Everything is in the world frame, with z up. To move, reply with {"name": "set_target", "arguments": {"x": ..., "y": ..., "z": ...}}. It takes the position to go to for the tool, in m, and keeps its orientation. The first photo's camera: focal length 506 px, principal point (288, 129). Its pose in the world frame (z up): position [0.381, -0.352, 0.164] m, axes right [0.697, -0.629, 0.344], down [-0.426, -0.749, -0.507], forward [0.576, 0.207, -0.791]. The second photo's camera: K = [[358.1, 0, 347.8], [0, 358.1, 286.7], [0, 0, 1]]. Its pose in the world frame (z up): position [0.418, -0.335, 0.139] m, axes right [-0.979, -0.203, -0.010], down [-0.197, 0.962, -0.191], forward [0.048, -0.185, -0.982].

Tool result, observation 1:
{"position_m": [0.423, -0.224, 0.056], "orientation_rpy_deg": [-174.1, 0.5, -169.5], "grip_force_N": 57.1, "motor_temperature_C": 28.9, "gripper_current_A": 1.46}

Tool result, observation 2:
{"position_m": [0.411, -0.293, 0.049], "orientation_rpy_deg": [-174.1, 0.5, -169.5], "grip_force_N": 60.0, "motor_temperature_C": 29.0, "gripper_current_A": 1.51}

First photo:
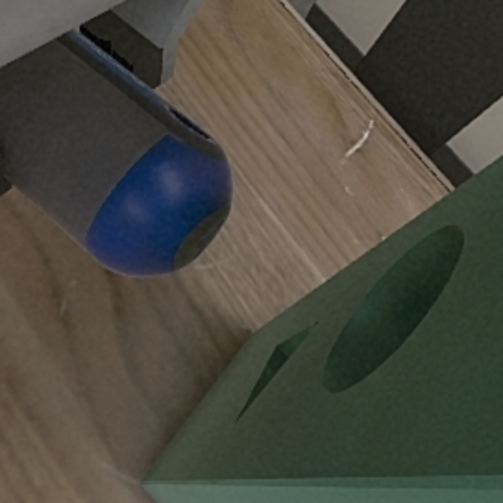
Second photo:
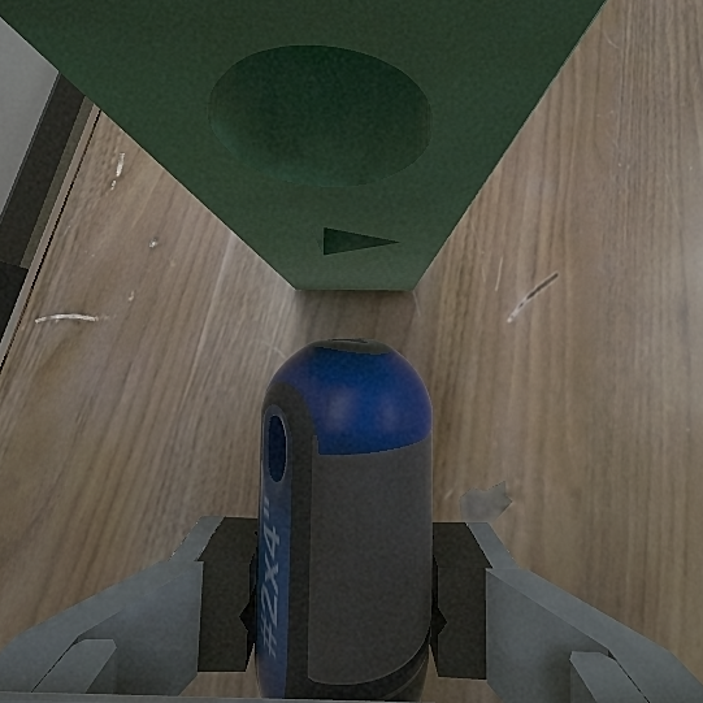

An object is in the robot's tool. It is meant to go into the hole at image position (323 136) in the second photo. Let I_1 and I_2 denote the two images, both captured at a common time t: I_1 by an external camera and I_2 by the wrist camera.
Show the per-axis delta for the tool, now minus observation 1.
[-0.012, -0.069, -0.007]
